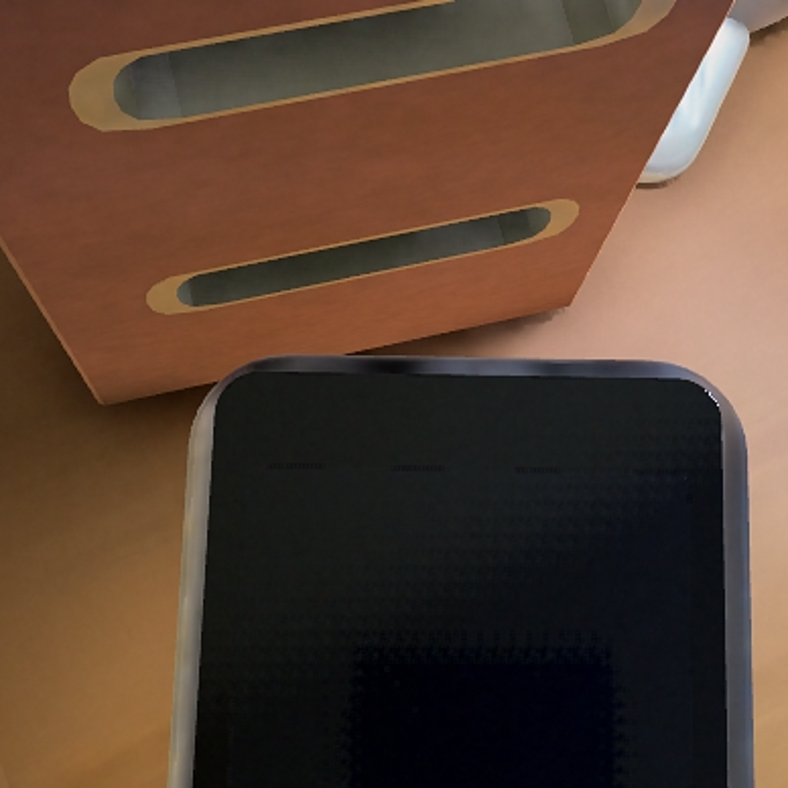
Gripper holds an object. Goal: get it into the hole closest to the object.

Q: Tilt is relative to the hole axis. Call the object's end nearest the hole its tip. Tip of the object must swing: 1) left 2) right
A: 1
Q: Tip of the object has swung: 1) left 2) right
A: 2
